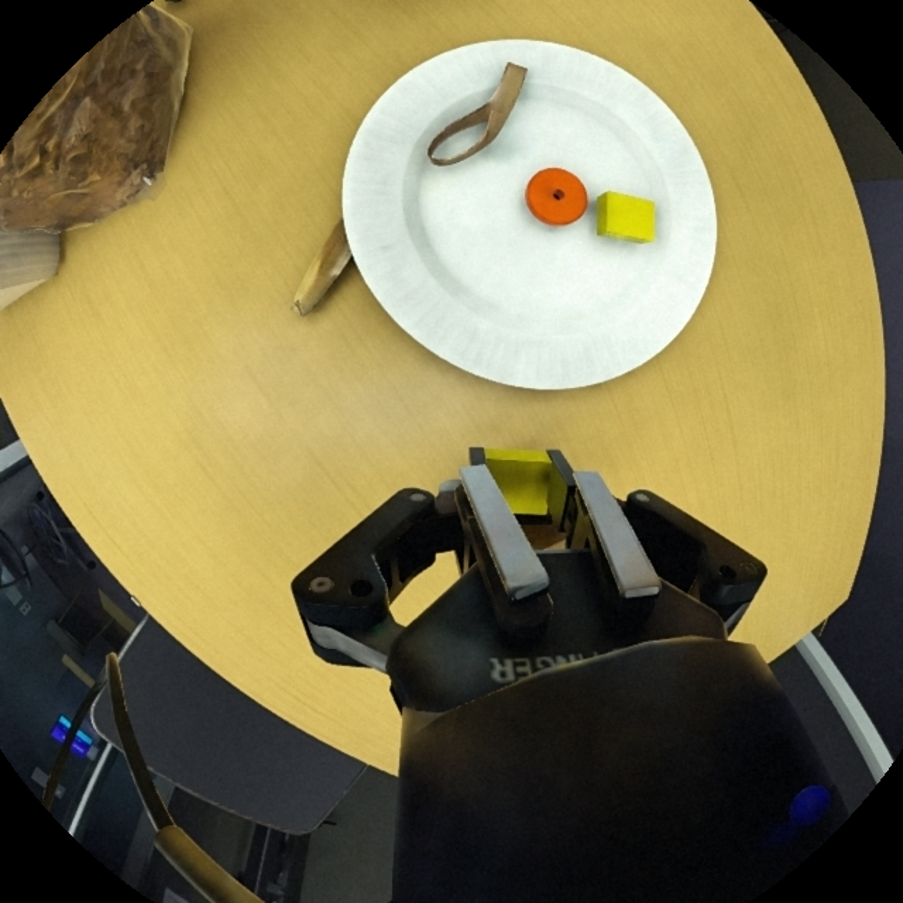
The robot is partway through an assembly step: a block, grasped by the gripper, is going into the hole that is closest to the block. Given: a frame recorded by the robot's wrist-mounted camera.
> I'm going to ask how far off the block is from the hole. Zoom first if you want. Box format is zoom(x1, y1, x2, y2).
zoom(420, 400, 600, 580)
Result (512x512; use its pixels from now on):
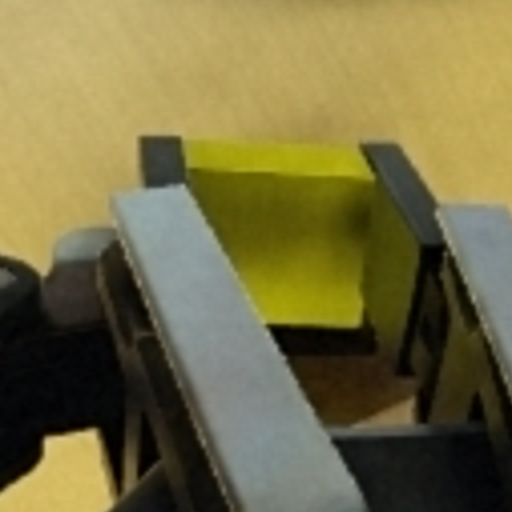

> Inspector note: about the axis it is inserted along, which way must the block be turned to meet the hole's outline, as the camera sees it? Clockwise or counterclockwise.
counterclockwise

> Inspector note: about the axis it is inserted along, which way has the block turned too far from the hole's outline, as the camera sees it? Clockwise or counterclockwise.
clockwise

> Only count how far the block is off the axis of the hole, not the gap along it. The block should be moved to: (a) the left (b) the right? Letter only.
b

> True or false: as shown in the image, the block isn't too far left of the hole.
False

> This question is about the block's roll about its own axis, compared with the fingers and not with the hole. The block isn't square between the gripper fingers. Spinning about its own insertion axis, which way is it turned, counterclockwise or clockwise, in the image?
clockwise

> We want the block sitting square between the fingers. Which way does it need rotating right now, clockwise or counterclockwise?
It needs rotating counterclockwise, by 6°.
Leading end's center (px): (261, 305)
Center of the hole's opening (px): (298, 333)
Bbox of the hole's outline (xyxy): [197, 310, 402, 357]
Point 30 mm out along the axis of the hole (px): (317, 173)
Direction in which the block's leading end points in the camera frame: [-0.02, 0.92, 0.39]
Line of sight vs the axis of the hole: 57 deg
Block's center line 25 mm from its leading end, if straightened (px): (275, 169)
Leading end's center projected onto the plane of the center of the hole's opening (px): (258, 332)
